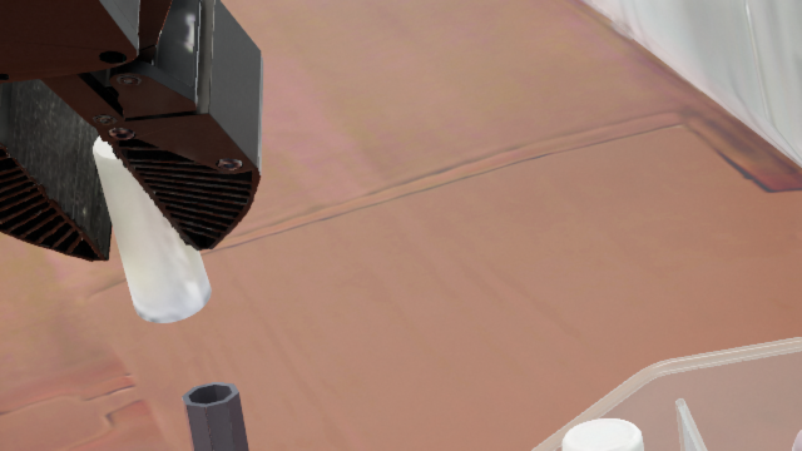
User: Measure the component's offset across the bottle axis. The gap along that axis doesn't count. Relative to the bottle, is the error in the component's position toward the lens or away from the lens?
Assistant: Toward the lens

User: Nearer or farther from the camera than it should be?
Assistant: nearer

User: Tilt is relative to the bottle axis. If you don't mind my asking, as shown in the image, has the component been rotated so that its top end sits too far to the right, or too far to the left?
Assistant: Its top end sits 5° too far to the left.

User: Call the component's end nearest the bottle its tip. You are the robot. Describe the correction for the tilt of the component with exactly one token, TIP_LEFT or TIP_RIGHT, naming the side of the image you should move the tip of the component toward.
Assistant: TIP_LEFT

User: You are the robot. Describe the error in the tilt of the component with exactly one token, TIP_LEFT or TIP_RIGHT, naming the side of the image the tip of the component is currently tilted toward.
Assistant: TIP_RIGHT

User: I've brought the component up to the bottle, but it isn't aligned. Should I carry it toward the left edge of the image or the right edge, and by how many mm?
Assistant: The right edge, 4.5 mm

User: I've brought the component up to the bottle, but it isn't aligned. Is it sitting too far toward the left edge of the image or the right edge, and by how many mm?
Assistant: The left edge, 4.5 mm

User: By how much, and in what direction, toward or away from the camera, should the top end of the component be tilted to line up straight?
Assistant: 14° away from the camera
